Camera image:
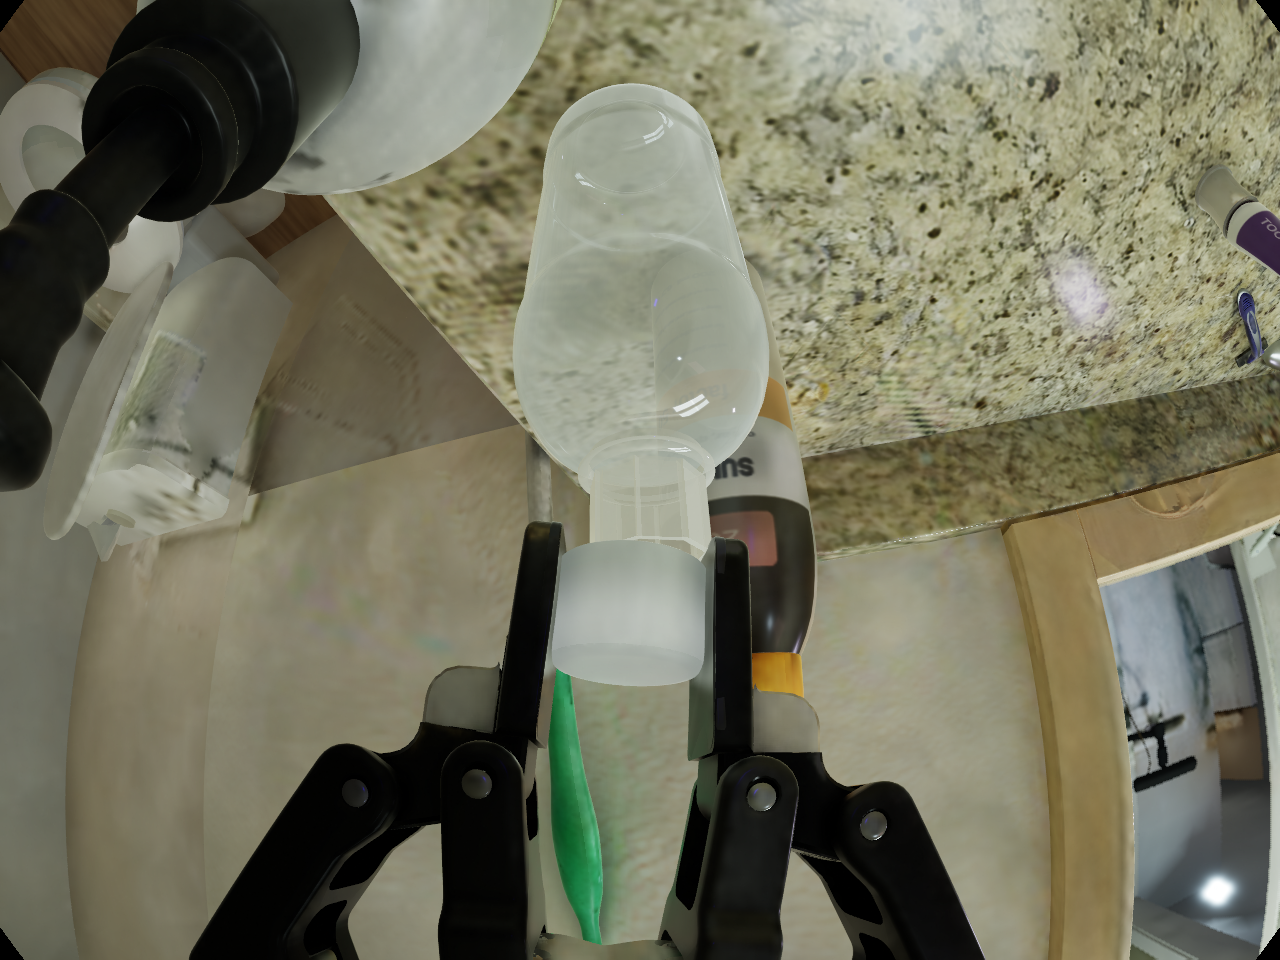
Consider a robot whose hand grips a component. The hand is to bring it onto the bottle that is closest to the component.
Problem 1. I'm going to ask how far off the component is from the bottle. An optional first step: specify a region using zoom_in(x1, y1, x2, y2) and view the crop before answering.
zoom_in(490, 470, 800, 780)
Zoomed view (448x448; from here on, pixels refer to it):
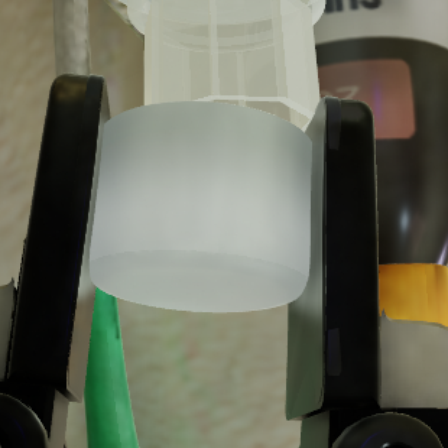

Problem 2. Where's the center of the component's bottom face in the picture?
(205, 150)

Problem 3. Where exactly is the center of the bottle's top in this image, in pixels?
(231, 127)

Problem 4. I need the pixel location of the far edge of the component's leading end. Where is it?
(207, 190)

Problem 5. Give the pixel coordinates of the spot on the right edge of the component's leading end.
(314, 154)

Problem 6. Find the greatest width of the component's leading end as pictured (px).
220

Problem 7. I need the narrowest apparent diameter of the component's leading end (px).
90

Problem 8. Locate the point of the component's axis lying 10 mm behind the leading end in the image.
(200, 222)

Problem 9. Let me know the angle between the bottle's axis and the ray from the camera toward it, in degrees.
70.5

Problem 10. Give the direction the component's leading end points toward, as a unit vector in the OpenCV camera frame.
[0.05, -0.83, 0.56]

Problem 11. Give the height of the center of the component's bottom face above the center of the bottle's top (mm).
2.6

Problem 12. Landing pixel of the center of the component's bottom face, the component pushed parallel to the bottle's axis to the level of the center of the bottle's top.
(204, 132)

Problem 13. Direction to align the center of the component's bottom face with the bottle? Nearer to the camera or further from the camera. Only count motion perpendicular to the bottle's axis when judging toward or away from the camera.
Nearer

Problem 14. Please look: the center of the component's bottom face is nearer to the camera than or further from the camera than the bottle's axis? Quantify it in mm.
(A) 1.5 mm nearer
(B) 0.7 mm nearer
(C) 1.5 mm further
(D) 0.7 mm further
C

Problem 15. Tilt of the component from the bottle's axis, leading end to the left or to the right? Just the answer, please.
Right

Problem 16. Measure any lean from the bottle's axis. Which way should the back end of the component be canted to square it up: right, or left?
It should be canted right.

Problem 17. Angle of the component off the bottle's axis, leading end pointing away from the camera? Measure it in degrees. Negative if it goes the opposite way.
6.4

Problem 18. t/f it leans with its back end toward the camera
true
